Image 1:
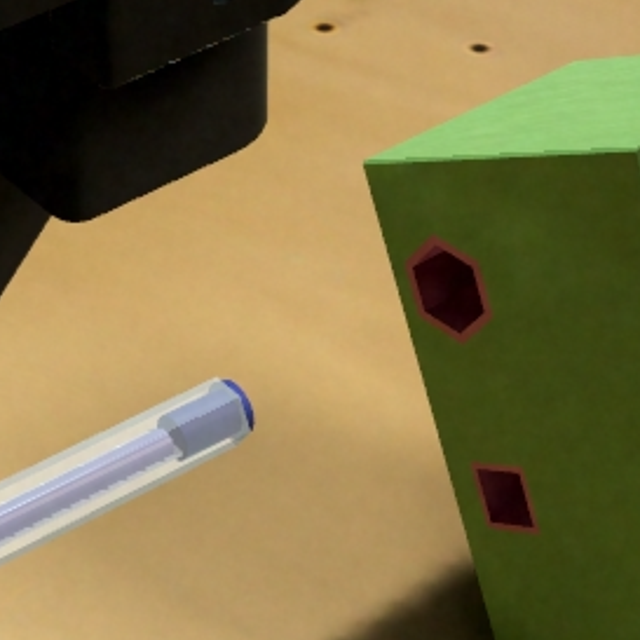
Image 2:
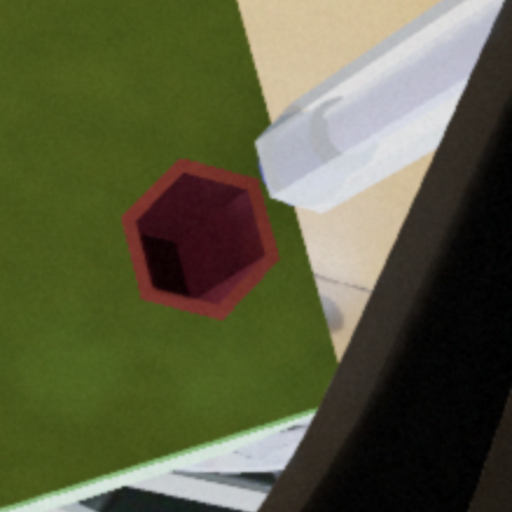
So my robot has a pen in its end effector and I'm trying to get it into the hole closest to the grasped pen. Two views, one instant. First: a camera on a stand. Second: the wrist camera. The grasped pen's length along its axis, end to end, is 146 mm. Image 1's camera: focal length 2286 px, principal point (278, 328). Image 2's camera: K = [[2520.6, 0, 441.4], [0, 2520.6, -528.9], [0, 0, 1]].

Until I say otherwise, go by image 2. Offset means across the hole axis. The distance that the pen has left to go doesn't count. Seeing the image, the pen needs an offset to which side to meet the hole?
The right
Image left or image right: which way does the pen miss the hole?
Image left
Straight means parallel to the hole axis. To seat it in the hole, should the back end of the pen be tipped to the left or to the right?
left
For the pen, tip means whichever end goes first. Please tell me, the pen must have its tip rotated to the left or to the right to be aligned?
To the right.
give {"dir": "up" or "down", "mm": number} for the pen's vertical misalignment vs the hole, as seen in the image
{"dir": "down", "mm": 1.4}
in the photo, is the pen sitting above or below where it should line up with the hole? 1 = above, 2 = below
2
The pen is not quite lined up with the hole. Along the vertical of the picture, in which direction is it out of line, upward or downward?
Downward
